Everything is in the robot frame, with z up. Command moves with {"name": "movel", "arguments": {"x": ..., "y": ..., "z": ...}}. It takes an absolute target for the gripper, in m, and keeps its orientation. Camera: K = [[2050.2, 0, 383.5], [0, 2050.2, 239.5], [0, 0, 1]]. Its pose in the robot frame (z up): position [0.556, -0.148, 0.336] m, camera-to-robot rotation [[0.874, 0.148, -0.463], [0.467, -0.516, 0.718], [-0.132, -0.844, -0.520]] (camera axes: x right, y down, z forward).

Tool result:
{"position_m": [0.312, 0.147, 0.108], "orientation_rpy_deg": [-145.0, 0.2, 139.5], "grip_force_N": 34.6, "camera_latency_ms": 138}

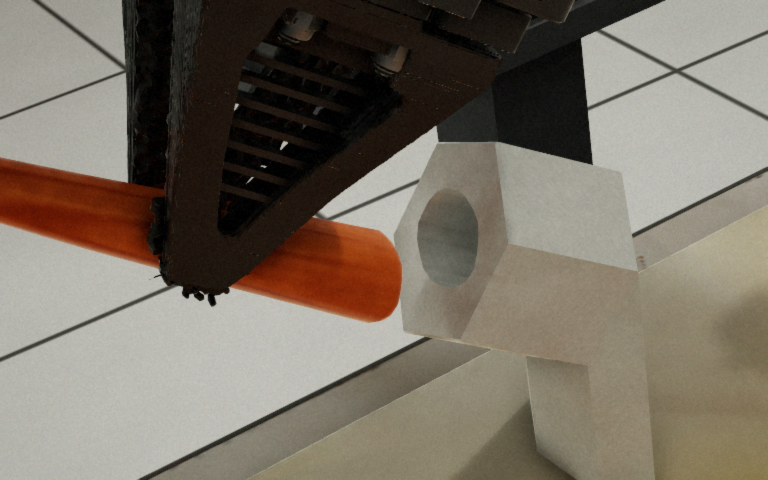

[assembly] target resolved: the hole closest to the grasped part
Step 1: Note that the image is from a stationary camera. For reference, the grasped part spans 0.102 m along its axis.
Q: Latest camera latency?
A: 138 ms
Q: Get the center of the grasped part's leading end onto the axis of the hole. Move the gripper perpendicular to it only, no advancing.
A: {"name": "movel", "arguments": {"x": 0.310, "y": 0.156, "z": 0.117}}
